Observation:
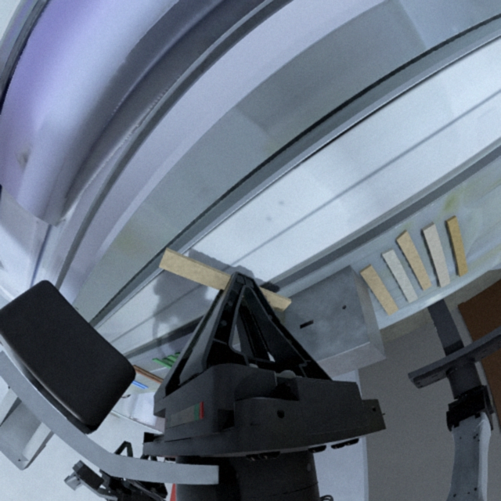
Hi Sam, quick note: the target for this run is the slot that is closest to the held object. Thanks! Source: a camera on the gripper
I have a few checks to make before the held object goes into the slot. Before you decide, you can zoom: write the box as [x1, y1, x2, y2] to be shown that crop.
[260, 270, 370, 380]
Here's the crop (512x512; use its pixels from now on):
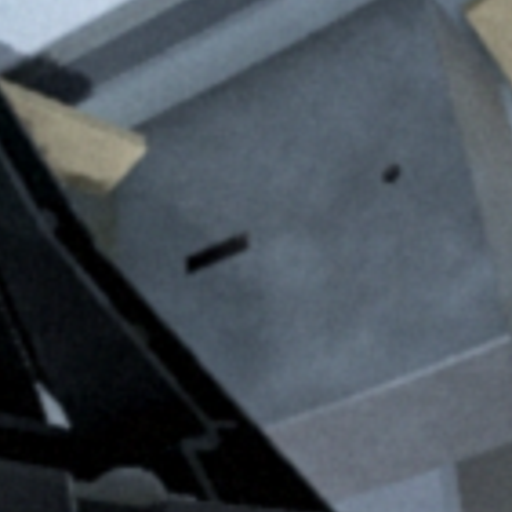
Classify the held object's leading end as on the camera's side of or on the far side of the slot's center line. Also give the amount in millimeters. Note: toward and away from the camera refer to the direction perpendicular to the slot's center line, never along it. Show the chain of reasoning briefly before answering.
Leading end at (125, 167), slot at (216, 253)
Gap along the axis ≈ 35.4 mm
Pushed straight in, it lands at (249, 264)
Its miss has a component of 33.0 px towards the camera
Scale that way ≈ 4.14 px/mm
Offset = 33.0 / 4.14 = 8.0 mm
Final answer: camera's side, 8.0 mm
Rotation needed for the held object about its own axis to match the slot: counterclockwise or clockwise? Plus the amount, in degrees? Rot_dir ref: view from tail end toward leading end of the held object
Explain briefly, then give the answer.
Across its leading end, its midline runs from (102, 190) to (149, 144)
Matched to the slot, that would run from (101, 185) to (150, 149)
So it's rolled about 10° counterclockwise
Final answer: clockwise, 10°
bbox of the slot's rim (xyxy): [187, 231, 247, 274]
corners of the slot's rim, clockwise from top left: (187, 257), (246, 231), (247, 248), (187, 274)
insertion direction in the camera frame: [0.68, 0.59, 0.43]
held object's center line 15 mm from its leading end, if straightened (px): (62, 118)
